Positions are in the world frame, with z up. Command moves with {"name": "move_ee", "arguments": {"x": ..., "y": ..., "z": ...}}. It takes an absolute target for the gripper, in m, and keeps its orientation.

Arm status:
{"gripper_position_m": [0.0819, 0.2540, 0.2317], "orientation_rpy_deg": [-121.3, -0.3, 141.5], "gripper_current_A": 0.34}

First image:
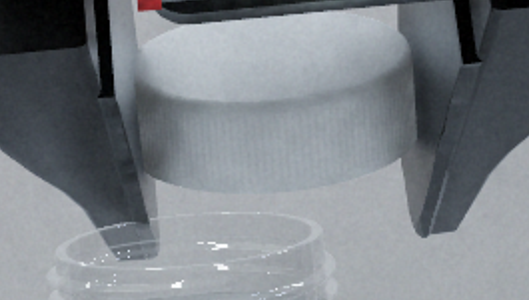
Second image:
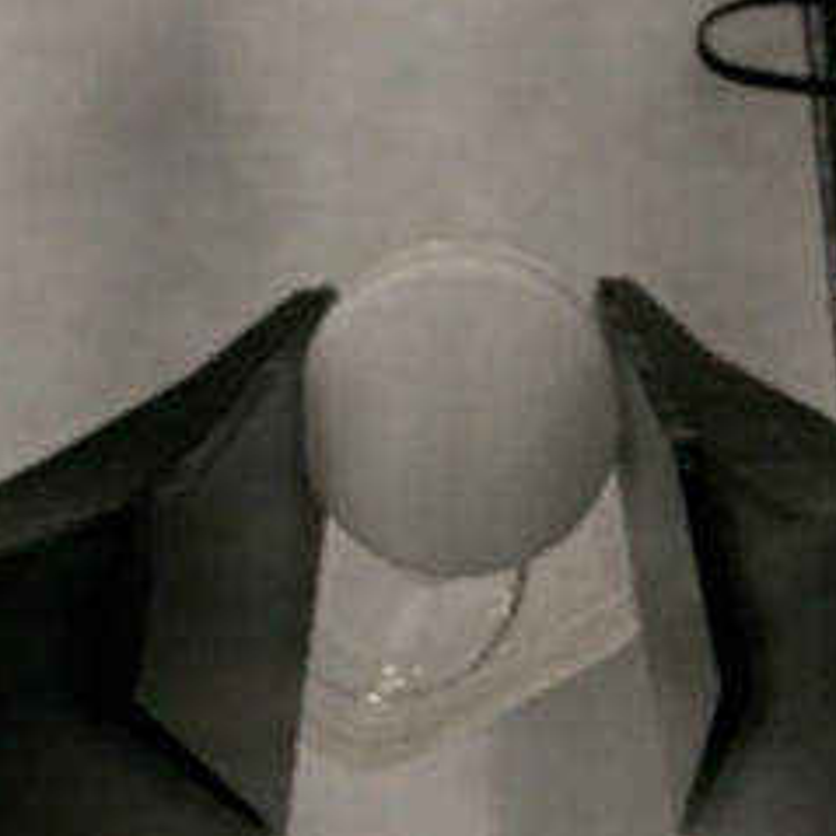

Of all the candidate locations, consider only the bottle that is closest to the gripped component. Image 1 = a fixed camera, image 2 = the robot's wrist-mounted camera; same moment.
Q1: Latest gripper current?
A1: 0.34 A
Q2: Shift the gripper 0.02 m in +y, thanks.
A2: {"name": "move_ee", "arguments": {"x": 0.0819, "y": 0.2740, "z": 0.2317}}
